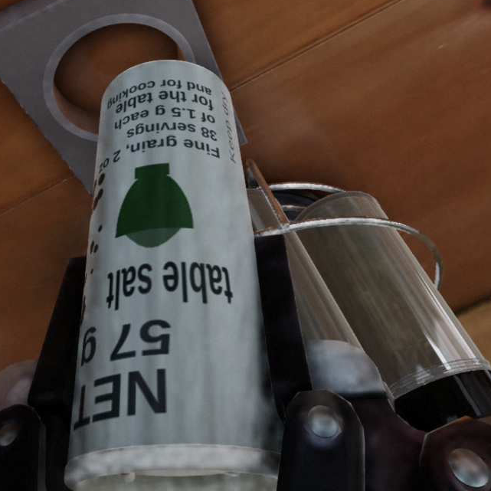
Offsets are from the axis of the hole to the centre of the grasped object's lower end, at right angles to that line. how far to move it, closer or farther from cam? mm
closer, 5 mm
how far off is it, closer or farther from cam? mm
farther, 5 mm
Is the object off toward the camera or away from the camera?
away from the camera
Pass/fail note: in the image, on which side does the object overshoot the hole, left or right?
Right
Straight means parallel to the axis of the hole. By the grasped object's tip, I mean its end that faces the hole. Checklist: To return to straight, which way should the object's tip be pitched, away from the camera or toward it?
The tip should be pitched 5° away from the camera.
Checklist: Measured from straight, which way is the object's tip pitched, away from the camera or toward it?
The tip is pitched 5° toward the camera.
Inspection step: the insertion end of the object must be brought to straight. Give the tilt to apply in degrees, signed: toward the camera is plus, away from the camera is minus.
-5°
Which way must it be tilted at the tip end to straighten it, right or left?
left
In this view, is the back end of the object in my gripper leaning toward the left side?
Yes
